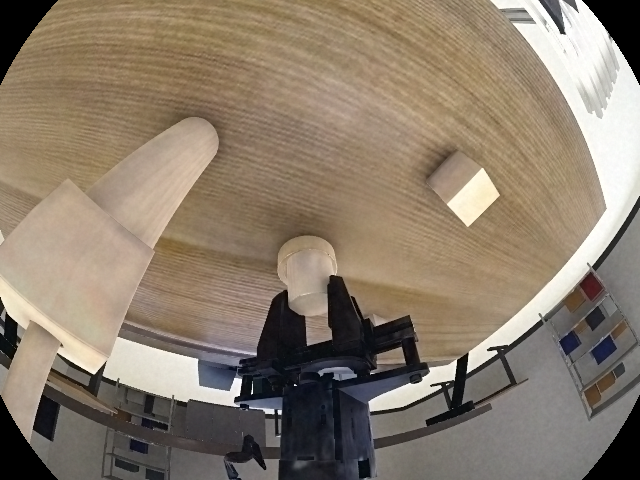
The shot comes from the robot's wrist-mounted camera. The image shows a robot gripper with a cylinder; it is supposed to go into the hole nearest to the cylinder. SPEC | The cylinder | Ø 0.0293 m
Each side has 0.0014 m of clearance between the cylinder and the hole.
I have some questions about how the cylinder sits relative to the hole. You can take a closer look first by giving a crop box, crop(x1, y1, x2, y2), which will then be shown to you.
crop(260, 170, 400, 310)
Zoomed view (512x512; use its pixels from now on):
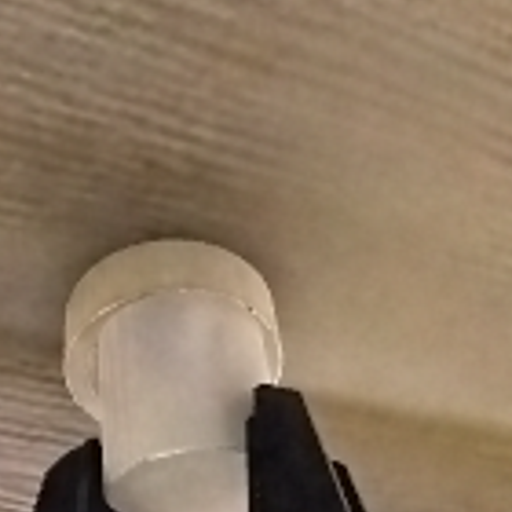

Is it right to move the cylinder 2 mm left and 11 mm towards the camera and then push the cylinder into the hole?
Not yet. That move goes the wrong way. Swing the cylinder's tail end 8° towards the camera, pivoting on its leading end. Shift the cylinder 2 mm left and 11 mm away from the camera. Then guide it straight in.

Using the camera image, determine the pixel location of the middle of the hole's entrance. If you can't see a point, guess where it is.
(173, 372)

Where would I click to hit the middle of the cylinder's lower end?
(179, 342)

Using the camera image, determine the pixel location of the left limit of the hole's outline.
(87, 379)

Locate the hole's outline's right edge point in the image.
(260, 365)

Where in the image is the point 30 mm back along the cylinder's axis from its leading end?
(196, 491)

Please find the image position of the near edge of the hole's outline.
(168, 309)

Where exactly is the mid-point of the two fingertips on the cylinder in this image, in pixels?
(202, 452)

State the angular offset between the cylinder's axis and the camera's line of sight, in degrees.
53°

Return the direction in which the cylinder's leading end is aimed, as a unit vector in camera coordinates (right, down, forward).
[-0.11, -0.73, 0.67]

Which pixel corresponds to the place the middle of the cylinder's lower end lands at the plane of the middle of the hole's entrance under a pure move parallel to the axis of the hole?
(178, 330)

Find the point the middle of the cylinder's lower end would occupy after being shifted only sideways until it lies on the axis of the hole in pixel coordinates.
(174, 385)
